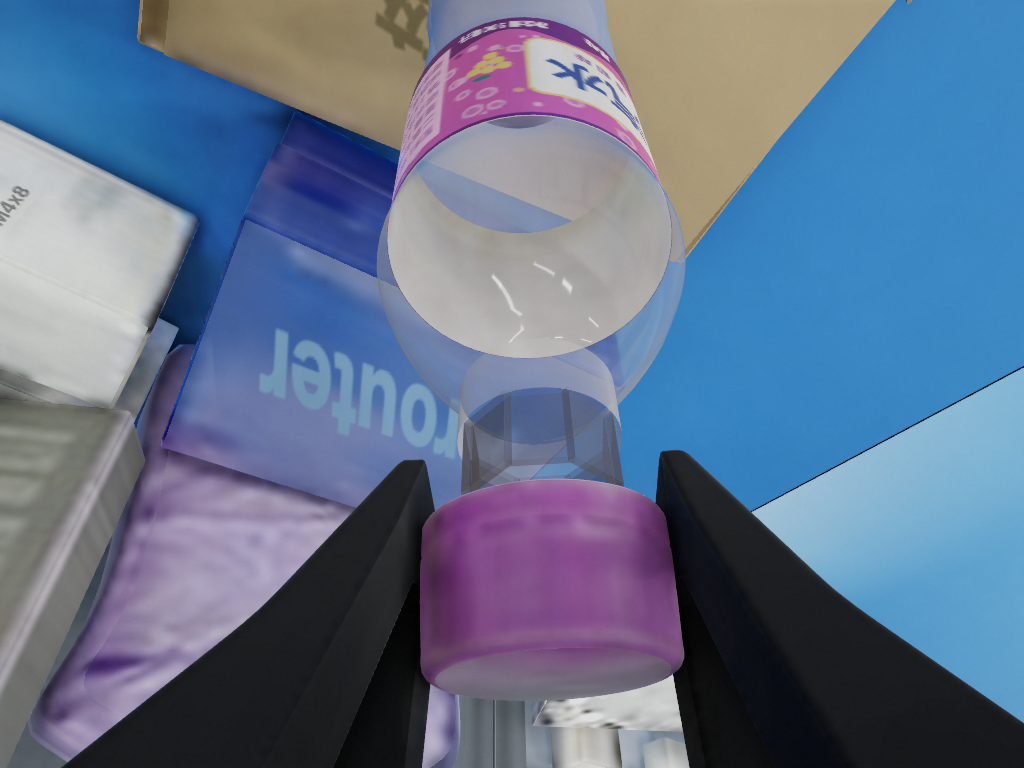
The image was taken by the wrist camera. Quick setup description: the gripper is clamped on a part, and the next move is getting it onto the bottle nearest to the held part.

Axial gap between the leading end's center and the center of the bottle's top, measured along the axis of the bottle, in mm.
10.9 mm
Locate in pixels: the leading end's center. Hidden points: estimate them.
(543, 532)
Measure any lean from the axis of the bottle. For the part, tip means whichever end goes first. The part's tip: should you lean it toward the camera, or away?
away
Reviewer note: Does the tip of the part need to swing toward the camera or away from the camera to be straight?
The tip needs to swing 10° away from the camera.
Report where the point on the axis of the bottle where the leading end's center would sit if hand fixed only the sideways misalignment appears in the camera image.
(547, 575)
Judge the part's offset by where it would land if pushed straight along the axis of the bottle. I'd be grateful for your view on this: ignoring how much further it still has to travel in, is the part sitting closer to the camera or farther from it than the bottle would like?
closer
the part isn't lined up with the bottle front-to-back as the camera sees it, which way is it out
forward, toward the camera
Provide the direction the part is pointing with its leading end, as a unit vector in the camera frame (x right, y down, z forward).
[-0.04, -0.82, 0.57]
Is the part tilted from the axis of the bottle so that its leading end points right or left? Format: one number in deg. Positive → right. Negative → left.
0
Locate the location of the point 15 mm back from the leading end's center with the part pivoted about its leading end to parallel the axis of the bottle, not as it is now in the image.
(550, 651)
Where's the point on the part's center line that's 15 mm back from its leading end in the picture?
(551, 659)
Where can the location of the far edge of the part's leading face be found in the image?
(545, 573)
